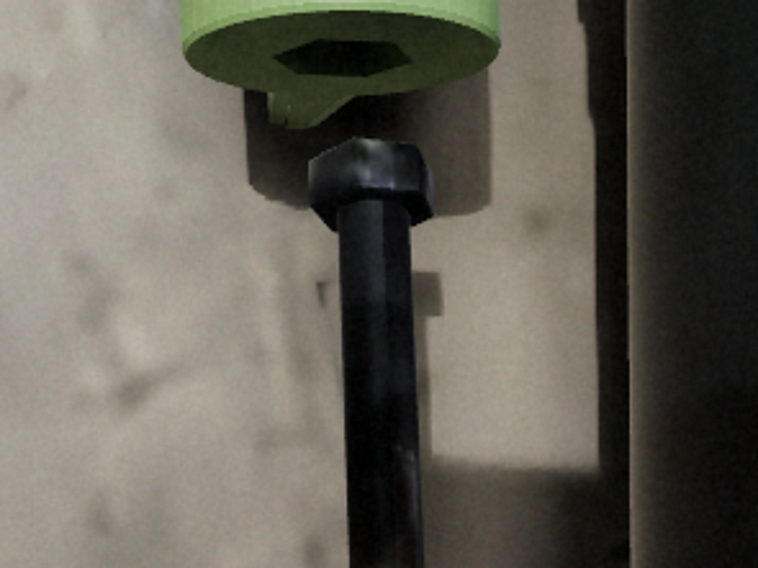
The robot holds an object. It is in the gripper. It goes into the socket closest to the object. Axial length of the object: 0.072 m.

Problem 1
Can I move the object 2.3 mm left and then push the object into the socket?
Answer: Not yet. Tilt the object's rear end 16° farther from the camera, pivoting on its leading end. Then make that move, and guide it straight in.
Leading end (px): x=371, y=164
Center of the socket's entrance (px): x=343, y=59
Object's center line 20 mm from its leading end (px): x=378, y=351
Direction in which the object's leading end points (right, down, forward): [-0.05, -0.99, 0.16]
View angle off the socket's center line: 75°
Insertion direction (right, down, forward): [-0.04, -0.99, -0.13]
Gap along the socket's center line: 10.5 mm
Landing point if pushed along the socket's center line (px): x=366, y=58
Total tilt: 16°
